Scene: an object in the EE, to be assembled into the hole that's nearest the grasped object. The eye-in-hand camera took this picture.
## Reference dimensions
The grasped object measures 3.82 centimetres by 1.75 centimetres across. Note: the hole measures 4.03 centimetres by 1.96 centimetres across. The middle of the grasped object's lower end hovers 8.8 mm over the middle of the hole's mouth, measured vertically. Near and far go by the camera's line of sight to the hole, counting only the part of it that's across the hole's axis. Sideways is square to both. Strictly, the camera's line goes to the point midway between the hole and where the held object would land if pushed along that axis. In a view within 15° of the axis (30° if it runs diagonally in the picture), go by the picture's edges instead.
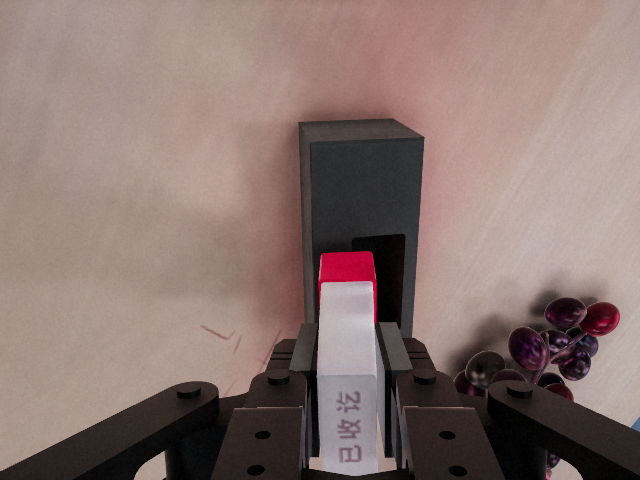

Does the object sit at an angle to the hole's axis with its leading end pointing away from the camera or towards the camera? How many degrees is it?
away, 4°

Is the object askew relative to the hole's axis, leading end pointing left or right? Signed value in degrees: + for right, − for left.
9
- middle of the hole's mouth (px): (377,285)
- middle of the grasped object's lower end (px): (347,301)
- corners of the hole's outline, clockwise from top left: (351,237), (405,233), (400,330), (350,334)
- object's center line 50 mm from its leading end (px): (349,393)
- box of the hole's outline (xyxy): [350, 233, 405, 334]
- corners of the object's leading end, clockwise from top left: (320,251), (372,250), (372,347), (324,347)
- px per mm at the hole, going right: 2.7
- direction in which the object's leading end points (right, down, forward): [0.04, -0.37, 0.93]
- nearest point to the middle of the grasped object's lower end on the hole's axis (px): (383,297)
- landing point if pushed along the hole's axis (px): (343,289)
